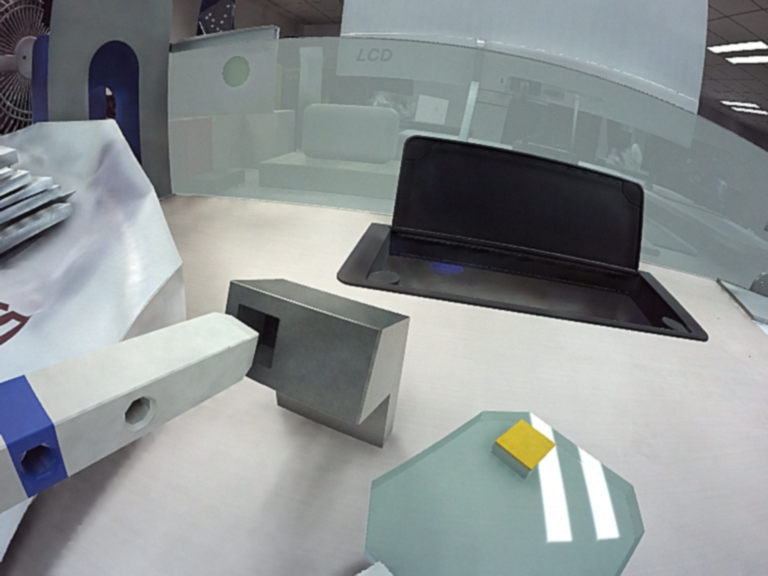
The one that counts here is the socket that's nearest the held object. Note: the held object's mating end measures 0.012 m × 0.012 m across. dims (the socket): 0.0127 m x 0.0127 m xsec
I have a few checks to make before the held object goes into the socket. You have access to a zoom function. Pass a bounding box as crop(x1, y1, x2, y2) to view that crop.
crop(50, 190, 320, 460)
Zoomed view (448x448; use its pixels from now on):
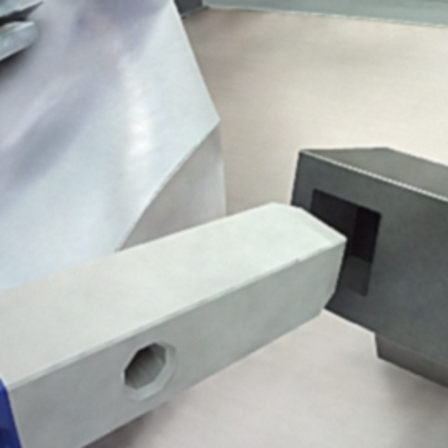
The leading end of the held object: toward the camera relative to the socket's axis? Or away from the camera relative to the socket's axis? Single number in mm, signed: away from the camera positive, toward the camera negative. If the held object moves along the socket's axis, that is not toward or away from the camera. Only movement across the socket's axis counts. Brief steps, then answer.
Leading end at [317, 249], socket at [339, 242]
Gap along the axis ≈ 3.0 mm
Pushed straight in, it lands at [330, 246]
Its miss has a component of 9.7 px away from the camera
Scale that way ≈ 5.19 px/mm
Offset = 9.7 / 5.19 = 1.9 mm
=> 1.9
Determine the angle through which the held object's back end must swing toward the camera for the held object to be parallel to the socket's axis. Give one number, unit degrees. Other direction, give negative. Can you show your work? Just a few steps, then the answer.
If it were straight, the held object would be seen about 41° from end-on
It's seen about 46° from end-on
Its back end leans 46 - 41 = 5° away from the camera, so its leading end points toward the camera
=> 5
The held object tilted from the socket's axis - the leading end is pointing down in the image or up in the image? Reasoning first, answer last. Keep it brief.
Leading end at [317, 249]
30 mm back along its center line: [146, 324]
If it were straight, that would be at [145, 290]
The difference has a component of 33.8 px down in the image
At about 9.46 px/mm, that's 33.8 / 9.46 = 3.6 mm
Its back end leans asin(3.6 / 30) = 7° that way, so its leading end points up in the image
=> Up
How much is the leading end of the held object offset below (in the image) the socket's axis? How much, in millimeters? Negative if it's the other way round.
0.4
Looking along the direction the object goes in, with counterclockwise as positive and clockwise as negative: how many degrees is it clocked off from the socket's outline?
-11°
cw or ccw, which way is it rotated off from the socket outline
cw
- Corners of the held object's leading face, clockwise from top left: [299, 203], [351, 236], [336, 295], [287, 261]
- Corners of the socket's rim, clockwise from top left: [313, 187], [381, 213], [366, 297], [301, 267]
